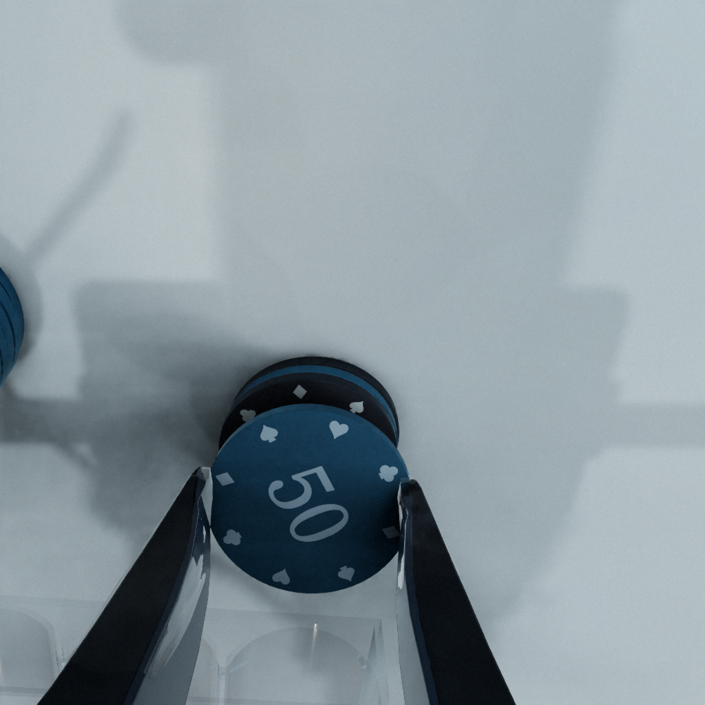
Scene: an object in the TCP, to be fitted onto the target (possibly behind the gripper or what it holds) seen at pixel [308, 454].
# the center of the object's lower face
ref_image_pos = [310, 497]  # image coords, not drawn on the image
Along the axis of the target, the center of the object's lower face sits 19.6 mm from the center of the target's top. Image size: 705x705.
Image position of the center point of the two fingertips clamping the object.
[309, 495]

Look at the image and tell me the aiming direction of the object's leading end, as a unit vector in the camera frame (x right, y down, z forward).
[0.02, -0.31, 0.95]

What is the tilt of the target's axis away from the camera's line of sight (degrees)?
39

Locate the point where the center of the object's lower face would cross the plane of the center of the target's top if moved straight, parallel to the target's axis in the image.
[312, 434]

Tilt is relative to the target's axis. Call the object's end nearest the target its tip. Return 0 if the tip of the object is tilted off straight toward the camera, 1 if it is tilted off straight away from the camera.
1

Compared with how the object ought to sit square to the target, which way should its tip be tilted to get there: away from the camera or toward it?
Toward it

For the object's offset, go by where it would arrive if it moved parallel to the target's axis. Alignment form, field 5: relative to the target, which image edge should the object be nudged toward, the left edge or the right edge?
Left edge

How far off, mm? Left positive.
-0.7 mm

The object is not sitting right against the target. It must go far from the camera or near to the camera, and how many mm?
Far from the camera, by 5.3 mm.

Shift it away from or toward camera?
Away
